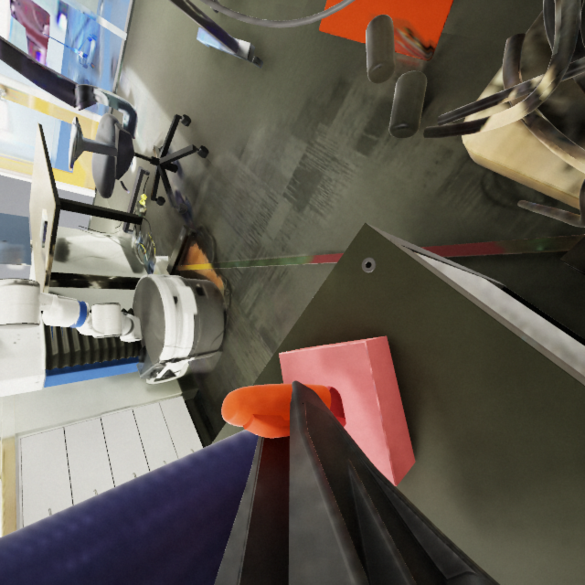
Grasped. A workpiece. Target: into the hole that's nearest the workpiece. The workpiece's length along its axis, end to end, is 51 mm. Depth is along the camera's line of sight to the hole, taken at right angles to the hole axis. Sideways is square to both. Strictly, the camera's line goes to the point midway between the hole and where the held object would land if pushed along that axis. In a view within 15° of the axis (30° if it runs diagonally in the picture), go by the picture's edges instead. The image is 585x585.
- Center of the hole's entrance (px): [327, 407]
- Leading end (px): [316, 407]
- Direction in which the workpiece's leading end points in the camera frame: [0.71, 0.27, 0.65]
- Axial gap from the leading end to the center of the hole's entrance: 15 mm
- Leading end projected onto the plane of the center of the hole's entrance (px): [333, 398]
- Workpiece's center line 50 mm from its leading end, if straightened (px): [233, 447]
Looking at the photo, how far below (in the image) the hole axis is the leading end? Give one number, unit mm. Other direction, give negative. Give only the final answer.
-3
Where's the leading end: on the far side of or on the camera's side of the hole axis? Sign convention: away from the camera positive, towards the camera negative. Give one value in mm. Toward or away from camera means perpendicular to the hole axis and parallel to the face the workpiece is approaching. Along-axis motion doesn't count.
-7
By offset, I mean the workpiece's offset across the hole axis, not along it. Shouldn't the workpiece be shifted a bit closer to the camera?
No
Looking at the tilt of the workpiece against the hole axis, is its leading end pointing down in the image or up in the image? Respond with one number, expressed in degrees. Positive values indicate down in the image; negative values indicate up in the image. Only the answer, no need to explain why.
15
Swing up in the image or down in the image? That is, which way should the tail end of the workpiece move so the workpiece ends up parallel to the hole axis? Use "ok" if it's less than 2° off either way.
Down
